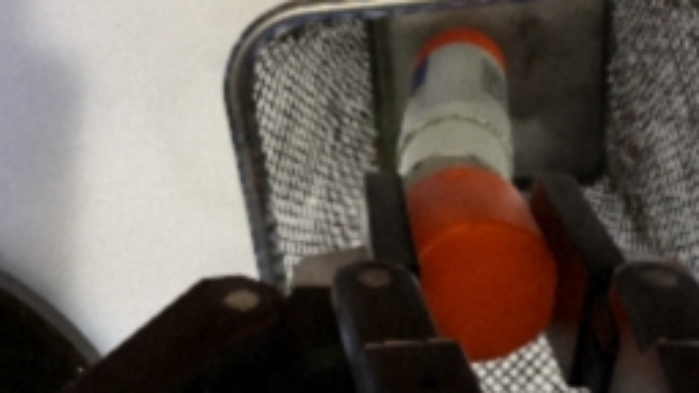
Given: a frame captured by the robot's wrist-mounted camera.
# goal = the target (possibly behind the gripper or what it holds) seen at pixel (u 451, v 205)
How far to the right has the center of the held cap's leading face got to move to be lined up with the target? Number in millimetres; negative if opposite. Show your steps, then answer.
Leading end at (458, 234), target at (451, 205)
Gap along the axis ≈ 18.6 mm
Pushed straight on, it lands at (459, 195)
Its miss has a component of 7.8 px to the right
Scale that way ≈ 4.84 px/mm
Offset = 7.8 / 4.84 = 1.6 mm
Answer: -1.6
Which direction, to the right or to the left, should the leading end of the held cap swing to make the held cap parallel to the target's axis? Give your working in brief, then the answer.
Leading end at (458, 234)
20 mm back along its center line: (474, 282)
If it were straight, that would be at (456, 285)
The difference has a component of 18.6 px to the right
At about 5.92 px/mm, that's 18.6 / 5.92 = 3.1 mm
Its back end leans asin(3.1 / 20) = 9° that way, so its leading end points to the left
Answer: Right
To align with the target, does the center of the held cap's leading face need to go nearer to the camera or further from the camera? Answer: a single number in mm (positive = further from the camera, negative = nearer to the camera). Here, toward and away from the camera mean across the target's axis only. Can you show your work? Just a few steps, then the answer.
Leading end at (458, 234), target at (451, 205)
Gap along the axis ≈ 18.6 mm
Pushed straight on, it lands at (459, 195)
Its miss has a component of 10.7 px nearer to the camera
Scale that way ≈ 4.38 px/mm
Offset = 10.7 / 4.38 = 2.4 mm
Answer: +2.4
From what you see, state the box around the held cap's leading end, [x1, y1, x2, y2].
[386, 166, 530, 297]
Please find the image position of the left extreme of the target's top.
(394, 203)
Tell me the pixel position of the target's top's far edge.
(449, 256)
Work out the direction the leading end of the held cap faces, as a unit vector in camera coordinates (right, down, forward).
[0.01, -0.46, 0.89]
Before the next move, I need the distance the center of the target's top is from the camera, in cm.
19.3 cm
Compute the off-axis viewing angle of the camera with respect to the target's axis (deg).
24°
